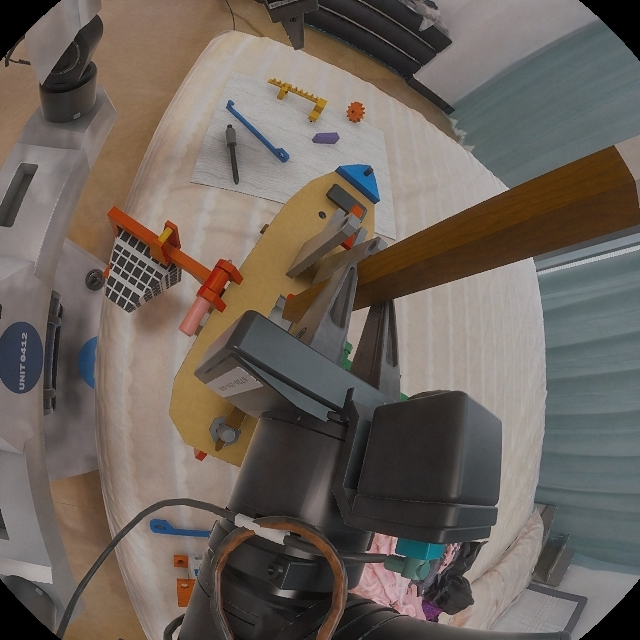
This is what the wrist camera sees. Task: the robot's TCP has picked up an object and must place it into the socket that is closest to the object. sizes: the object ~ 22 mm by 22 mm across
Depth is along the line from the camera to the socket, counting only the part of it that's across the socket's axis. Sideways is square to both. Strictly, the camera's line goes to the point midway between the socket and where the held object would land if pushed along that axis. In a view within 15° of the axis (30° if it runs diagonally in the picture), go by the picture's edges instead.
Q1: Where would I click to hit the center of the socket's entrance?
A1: (283, 315)
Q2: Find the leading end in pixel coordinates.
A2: (295, 310)
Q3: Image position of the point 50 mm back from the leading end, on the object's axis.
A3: (325, 297)
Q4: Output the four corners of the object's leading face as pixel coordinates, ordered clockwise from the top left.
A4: (286, 294), (308, 302), (303, 326), (280, 318)
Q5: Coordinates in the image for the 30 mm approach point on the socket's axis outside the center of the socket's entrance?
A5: (296, 309)
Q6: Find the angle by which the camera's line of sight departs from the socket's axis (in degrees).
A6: 24°
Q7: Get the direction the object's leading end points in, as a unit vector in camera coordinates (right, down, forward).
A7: [-0.50, 0.16, 0.85]
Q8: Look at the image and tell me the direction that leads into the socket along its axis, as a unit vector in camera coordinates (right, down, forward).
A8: [-0.49, 0.15, 0.86]
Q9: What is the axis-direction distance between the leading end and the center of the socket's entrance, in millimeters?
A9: 26.6 mm
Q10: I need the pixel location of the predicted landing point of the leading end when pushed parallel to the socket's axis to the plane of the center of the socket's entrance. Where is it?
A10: (283, 315)
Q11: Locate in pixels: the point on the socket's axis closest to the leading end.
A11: (295, 309)
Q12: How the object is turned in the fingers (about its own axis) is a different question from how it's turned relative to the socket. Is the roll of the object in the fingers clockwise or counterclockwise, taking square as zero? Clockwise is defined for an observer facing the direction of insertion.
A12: Counterclockwise
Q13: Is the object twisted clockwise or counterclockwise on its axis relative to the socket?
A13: Counterclockwise
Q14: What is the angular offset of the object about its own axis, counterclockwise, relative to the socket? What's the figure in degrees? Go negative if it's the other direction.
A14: 14
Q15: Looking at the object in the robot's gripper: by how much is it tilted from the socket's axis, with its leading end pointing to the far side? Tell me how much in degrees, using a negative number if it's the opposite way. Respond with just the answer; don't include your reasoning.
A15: -1
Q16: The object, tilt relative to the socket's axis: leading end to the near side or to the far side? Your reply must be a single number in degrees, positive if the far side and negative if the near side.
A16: -1
